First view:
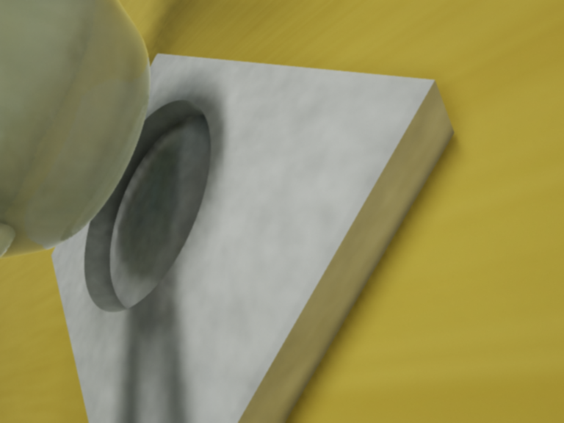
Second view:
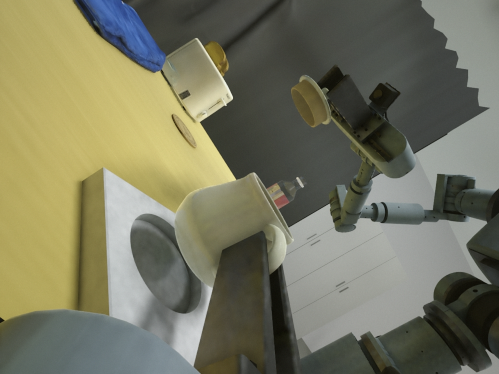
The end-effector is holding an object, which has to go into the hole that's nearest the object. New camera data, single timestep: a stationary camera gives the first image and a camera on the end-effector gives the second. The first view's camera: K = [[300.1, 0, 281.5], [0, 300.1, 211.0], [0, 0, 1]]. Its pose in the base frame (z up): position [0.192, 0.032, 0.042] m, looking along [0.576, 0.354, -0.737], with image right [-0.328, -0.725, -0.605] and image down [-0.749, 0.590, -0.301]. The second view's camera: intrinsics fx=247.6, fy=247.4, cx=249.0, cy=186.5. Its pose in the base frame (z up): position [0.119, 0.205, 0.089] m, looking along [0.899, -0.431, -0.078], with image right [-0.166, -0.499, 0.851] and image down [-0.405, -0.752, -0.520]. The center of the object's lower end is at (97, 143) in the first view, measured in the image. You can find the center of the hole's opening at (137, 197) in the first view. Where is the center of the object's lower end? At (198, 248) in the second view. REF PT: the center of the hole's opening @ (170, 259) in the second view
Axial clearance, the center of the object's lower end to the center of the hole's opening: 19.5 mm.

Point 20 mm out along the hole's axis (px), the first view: (80, 177)
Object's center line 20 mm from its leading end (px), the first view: (24, 112)
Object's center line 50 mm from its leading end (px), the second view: (251, 218)
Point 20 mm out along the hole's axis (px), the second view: (191, 246)
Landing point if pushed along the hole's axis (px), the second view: (179, 260)
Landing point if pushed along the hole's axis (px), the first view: (151, 167)
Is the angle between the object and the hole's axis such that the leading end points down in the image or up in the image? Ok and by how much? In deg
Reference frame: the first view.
Up, 1.2°
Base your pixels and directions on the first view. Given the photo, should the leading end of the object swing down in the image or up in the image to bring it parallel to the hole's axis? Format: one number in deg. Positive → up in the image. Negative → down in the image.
-1.2
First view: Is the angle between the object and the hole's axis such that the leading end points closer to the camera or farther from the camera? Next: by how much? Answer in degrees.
Farther, 1.5°
